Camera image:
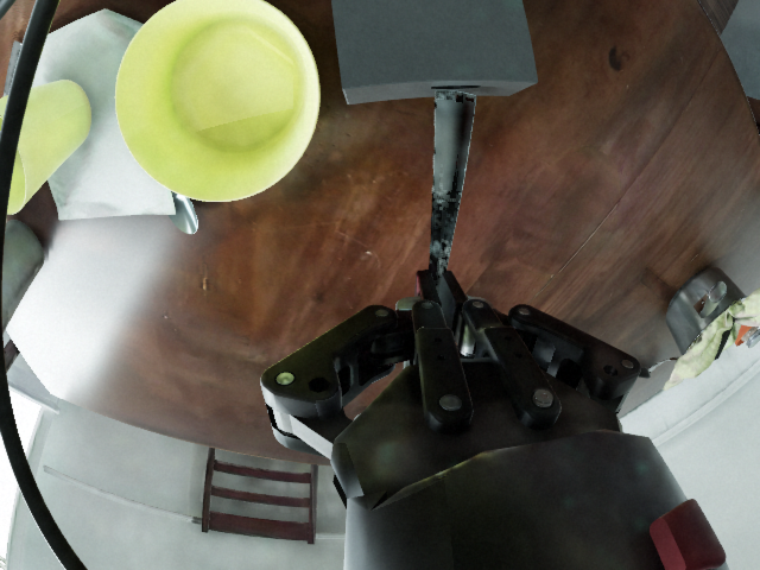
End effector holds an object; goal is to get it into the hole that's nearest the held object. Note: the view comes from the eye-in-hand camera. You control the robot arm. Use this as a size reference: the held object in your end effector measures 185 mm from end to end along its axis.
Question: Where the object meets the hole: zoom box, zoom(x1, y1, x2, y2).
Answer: zoom(330, 40, 540, 250)
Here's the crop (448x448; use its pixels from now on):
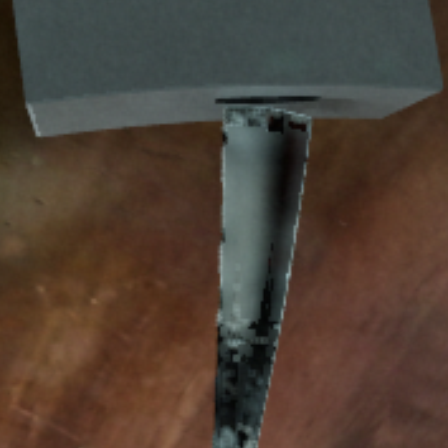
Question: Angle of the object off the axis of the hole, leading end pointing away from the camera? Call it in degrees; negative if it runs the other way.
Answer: -8
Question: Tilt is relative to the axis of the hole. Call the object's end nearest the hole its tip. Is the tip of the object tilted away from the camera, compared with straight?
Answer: No
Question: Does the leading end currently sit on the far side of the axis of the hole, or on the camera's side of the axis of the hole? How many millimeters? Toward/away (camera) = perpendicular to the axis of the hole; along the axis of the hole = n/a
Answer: Unclear from this view: somewhere between 4.0 mm to the camera's side and 6.0 mm to the far side. I'd look again from closer, or from another side.
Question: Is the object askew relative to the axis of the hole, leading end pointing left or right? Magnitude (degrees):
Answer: right, 11°
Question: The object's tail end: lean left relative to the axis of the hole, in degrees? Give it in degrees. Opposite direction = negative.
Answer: 11
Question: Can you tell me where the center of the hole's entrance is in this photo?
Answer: (266, 100)
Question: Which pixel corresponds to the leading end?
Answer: (267, 107)
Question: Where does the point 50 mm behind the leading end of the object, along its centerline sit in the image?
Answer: (247, 340)
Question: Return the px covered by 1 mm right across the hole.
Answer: 4.9
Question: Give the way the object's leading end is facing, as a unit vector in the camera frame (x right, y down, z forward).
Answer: [0.03, -0.86, -0.50]
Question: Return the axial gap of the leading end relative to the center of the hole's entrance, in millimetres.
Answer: 1.8 mm
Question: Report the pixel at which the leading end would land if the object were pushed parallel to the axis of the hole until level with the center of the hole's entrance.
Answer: (266, 98)
